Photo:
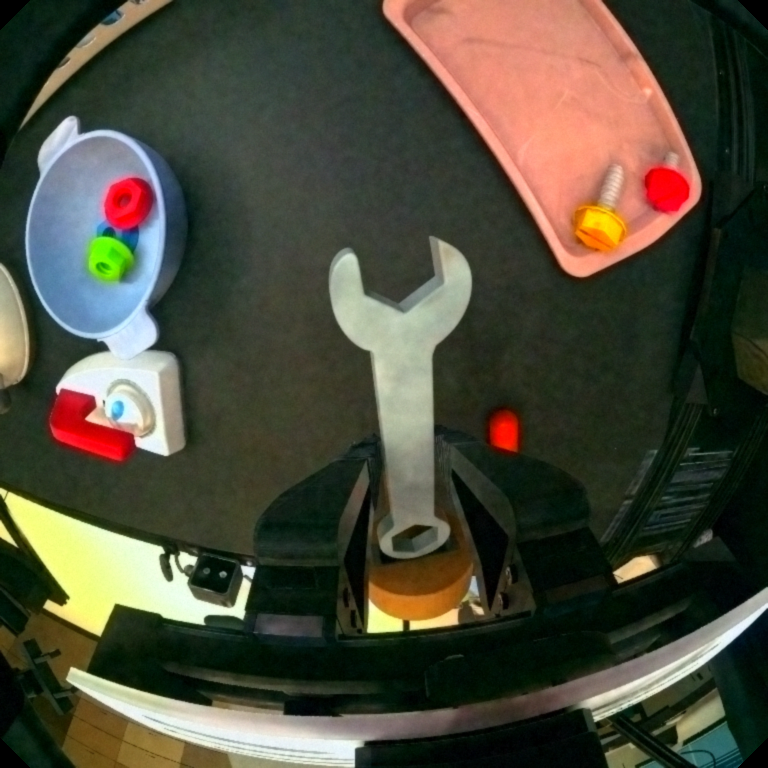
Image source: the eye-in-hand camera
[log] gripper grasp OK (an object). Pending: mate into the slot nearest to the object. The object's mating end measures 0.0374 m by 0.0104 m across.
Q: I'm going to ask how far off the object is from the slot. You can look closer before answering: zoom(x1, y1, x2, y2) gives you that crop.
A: zoom(290, 290, 600, 600)
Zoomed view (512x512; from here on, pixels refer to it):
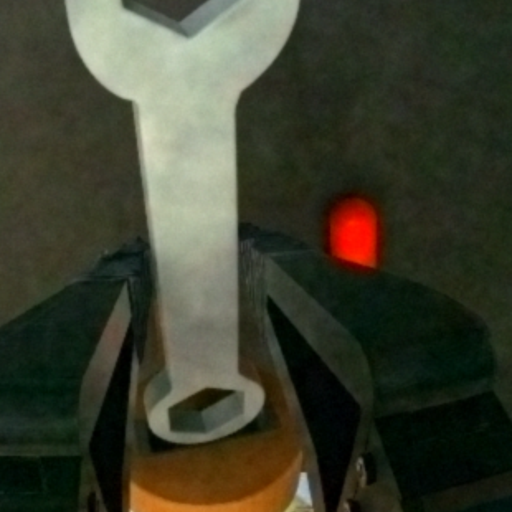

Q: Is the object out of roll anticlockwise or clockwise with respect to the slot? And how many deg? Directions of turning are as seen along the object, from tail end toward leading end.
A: Anticlockwise, 1°

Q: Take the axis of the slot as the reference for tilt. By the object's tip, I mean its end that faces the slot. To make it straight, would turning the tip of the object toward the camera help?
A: Yes

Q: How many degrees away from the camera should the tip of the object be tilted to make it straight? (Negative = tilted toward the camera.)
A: -8°

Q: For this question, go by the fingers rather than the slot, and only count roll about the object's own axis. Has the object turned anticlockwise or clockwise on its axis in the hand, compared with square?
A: Anticlockwise

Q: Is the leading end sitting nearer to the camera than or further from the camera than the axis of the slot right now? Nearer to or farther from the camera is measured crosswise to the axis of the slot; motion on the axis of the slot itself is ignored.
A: Nearer

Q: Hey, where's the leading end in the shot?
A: [206, 429]

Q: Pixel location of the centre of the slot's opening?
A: [206, 425]

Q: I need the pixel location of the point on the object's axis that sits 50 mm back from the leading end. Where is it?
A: [199, 340]

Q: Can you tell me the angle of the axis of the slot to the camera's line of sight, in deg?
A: 39°

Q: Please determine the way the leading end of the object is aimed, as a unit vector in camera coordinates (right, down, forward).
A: [0.10, 0.84, 0.54]

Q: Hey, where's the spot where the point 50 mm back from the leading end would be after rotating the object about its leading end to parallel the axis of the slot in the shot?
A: [197, 323]

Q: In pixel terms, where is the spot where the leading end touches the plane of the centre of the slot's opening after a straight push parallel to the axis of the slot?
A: [207, 434]
